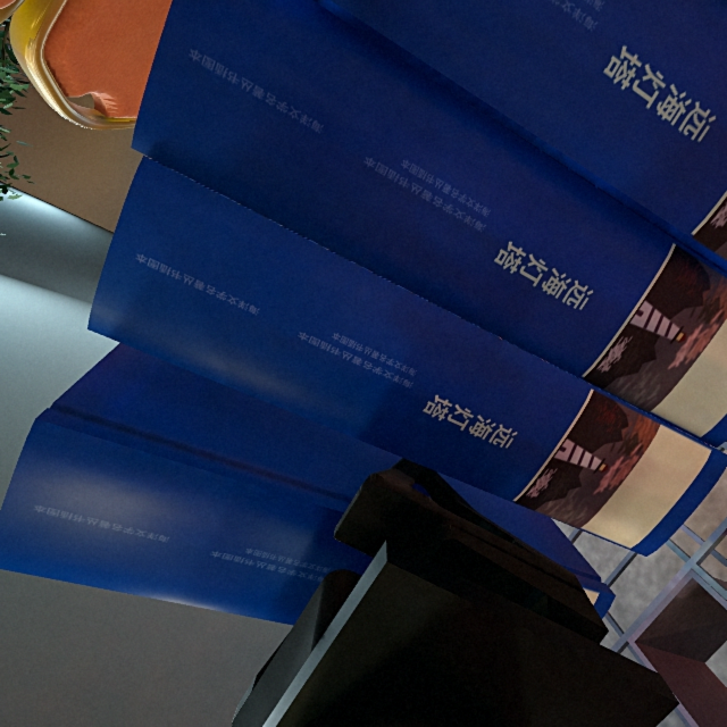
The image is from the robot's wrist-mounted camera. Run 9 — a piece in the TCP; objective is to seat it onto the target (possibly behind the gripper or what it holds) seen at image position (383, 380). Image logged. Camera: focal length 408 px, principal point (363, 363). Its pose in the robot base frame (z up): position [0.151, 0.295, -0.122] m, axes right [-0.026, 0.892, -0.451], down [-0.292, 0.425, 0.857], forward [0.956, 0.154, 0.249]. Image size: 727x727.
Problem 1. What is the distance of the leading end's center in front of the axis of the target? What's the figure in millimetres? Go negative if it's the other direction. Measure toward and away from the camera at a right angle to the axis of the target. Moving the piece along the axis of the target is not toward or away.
11.7

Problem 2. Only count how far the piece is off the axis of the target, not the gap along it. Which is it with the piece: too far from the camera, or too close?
Too close to the camera, 11.7 mm.

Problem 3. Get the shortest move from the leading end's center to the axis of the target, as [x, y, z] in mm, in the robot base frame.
[11.1, 4.2, 0.0]

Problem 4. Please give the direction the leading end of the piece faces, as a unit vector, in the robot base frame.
[0.00, 0.03, -1.00]

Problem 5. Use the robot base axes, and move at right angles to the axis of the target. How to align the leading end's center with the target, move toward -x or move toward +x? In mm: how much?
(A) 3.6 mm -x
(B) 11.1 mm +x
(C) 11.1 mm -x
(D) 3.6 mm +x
B

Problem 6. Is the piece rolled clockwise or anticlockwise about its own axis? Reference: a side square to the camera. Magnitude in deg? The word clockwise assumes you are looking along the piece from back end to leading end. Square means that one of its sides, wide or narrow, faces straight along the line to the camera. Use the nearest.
Clockwise, 23°

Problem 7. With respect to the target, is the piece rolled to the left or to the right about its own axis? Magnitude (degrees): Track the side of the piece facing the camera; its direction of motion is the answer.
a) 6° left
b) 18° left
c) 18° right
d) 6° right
d

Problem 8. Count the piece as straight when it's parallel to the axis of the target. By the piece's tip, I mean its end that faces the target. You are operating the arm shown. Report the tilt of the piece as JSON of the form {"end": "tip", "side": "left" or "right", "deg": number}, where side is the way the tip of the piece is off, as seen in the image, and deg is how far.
{"end": "tip", "side": "right", "deg": 2}

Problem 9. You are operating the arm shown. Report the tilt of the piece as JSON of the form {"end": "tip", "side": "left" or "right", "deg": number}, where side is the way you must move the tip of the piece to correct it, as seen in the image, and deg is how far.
{"end": "tip", "side": "left", "deg": 2}

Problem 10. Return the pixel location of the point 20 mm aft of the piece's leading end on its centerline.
(342, 448)

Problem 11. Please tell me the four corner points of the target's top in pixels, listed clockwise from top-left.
(84, 330), (219, 270), (494, 399), (648, 558)

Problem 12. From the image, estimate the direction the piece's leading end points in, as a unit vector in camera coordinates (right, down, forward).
[0.47, -0.84, -0.25]

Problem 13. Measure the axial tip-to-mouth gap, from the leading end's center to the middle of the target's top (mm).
18.4 mm

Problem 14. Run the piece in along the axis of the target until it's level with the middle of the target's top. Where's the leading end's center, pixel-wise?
(377, 384)

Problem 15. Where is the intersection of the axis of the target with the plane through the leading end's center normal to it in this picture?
(367, 410)

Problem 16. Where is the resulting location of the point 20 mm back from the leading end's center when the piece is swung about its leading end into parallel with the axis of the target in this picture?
(343, 448)
